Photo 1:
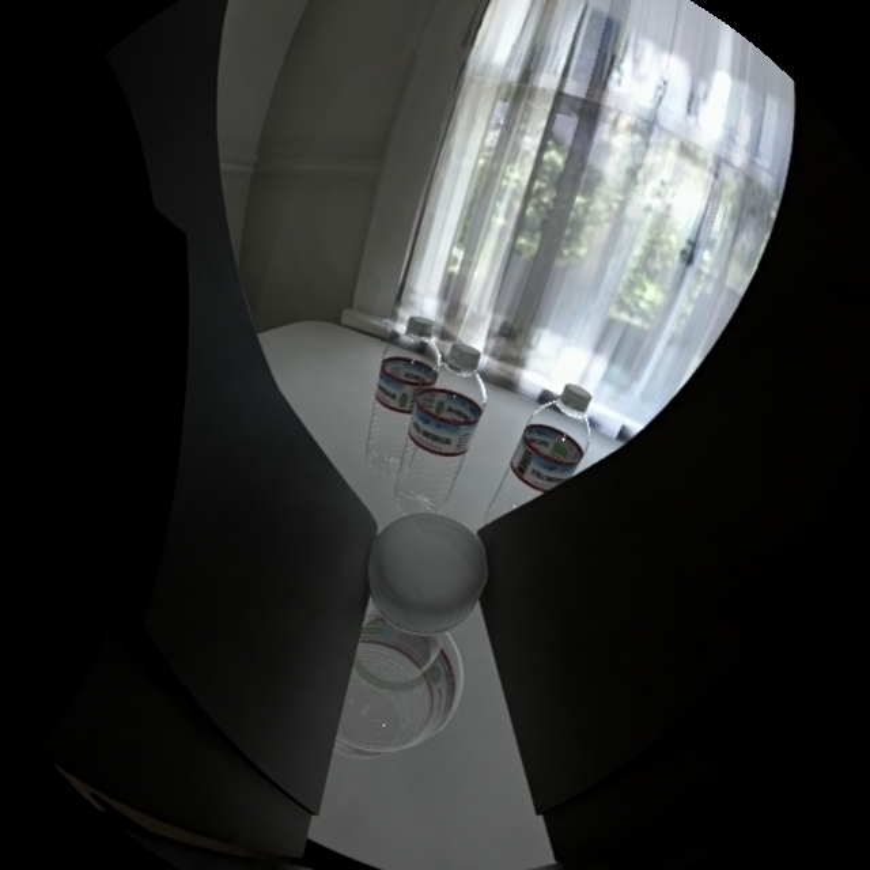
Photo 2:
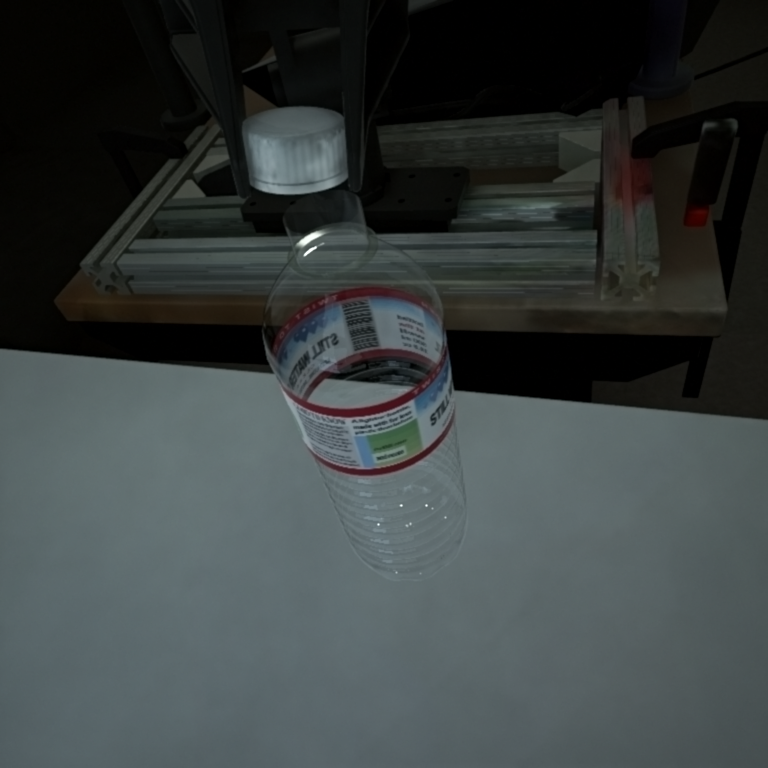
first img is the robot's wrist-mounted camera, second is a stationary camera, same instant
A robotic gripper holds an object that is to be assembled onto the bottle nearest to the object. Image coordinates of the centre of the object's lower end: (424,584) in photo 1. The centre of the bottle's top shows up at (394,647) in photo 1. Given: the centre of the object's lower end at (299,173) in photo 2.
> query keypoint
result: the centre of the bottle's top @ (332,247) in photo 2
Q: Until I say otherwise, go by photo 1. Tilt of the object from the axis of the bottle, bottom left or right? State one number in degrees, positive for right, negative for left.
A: +6
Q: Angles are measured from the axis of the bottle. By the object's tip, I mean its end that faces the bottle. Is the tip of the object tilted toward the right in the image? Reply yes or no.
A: yes
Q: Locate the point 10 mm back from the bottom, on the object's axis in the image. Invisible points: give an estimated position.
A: (427,567)
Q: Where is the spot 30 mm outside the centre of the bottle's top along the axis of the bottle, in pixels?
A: (413,606)
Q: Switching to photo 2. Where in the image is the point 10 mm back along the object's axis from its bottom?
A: (295,137)
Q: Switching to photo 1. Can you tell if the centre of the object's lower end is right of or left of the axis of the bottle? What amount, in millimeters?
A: 0.2 mm right
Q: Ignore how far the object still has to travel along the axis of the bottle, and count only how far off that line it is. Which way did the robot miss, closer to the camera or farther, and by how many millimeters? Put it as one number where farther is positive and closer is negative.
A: +7.4 mm
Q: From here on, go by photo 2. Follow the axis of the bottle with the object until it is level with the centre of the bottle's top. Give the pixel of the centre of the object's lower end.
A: (324,261)
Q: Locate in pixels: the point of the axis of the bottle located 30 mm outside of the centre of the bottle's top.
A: (307,160)
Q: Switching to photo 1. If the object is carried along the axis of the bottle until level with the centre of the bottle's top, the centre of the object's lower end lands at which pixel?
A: (403,629)
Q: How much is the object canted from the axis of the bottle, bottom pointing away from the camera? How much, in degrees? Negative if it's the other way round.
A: +9
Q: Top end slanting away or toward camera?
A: toward
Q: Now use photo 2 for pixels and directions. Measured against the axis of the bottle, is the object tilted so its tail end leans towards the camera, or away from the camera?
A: away
